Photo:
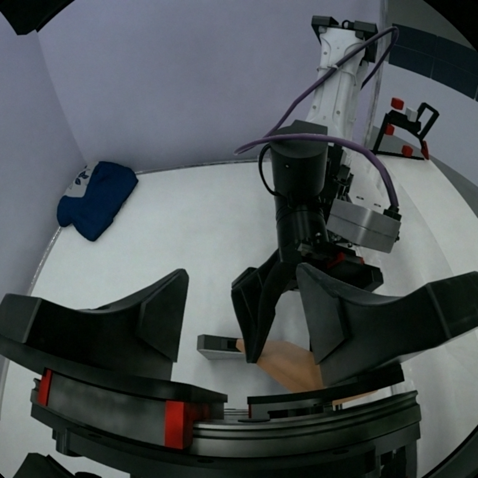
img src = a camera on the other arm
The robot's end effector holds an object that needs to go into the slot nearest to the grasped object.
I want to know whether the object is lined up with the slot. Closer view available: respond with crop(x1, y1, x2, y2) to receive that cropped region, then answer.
crop(180, 270, 370, 460)
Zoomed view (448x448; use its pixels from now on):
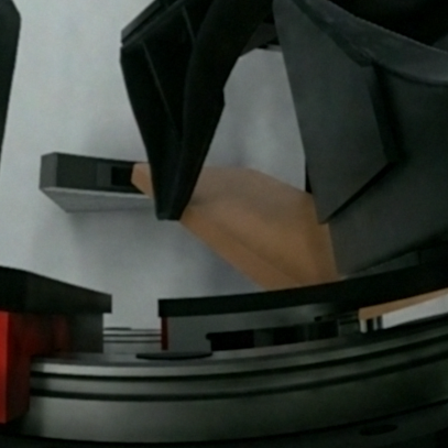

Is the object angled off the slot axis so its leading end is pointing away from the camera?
yes

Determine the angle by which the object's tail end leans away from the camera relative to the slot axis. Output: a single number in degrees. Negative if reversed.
-12

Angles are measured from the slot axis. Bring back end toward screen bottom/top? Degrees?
Toward screen top, 21°

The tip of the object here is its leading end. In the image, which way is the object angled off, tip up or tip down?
Tip up

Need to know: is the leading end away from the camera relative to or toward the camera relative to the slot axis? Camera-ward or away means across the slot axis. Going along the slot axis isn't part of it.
toward

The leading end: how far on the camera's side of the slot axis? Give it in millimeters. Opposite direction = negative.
1.9

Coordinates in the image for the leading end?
(192, 173)

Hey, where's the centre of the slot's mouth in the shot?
(170, 180)

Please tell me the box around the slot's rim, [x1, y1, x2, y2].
[111, 166, 223, 190]

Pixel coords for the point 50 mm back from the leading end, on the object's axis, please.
(239, 201)

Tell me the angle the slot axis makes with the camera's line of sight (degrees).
34°

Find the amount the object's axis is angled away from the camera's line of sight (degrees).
31°

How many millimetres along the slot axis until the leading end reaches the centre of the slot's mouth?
24.9 mm

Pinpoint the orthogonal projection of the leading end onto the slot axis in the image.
(195, 175)

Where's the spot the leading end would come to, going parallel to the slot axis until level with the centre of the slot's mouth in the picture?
(167, 177)
